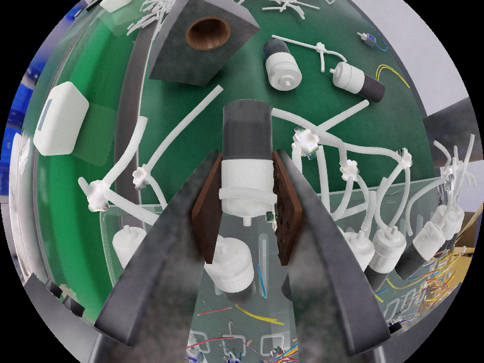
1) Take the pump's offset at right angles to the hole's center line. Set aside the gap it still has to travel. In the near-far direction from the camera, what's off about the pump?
It's too far from the camera.
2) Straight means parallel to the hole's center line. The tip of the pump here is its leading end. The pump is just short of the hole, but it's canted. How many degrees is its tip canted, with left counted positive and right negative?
-14.9°
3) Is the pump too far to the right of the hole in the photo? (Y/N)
Y
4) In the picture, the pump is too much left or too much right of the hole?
Too much right
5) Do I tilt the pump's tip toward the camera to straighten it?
No.
